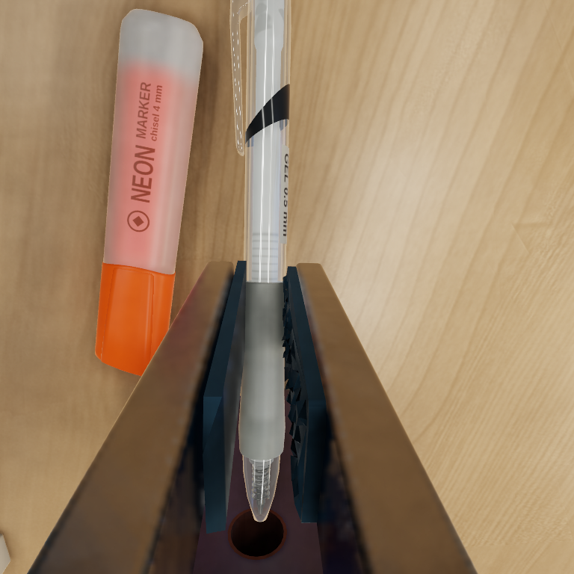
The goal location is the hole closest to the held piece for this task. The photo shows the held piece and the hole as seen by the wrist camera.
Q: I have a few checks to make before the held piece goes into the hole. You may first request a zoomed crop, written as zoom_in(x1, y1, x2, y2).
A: zoom_in(140, 354, 360, 574)
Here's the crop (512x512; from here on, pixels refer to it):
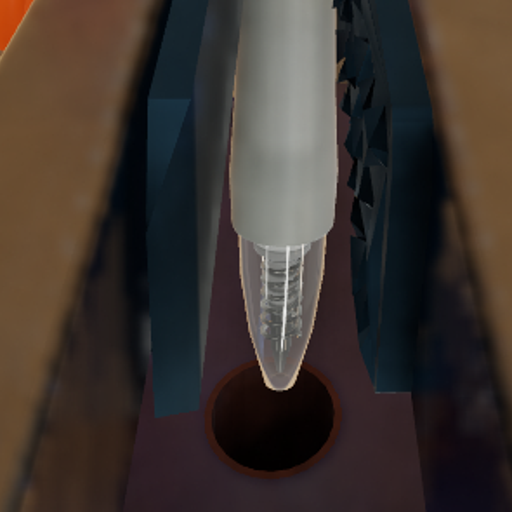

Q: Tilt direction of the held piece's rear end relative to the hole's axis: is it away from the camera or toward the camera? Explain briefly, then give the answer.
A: If it were straight, the held piece would be seen about 43° from end-on
It's seen about 56° from end-on
Its rear end leans 56 - 43 = 13° away from the camera, so its leading end points toward the camera
So: Away

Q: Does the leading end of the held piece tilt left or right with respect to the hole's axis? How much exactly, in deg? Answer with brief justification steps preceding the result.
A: Leading end at [280, 380]
30 mm back along its center line: [284, 107]
If it were straight, that would be at [282, 140]
The difference has a component of 1.2 px right
At about 9.89 px/mm, that's 1.2 / 9.89 = 0.1 mm
Its rear end leans asin(0.1 / 30) = 0° that way
So: 0°
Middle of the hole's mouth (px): [273, 413]
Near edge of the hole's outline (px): [272, 471]
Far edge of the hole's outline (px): [273, 362]
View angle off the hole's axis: 41°
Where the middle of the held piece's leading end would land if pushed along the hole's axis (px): [279, 396]
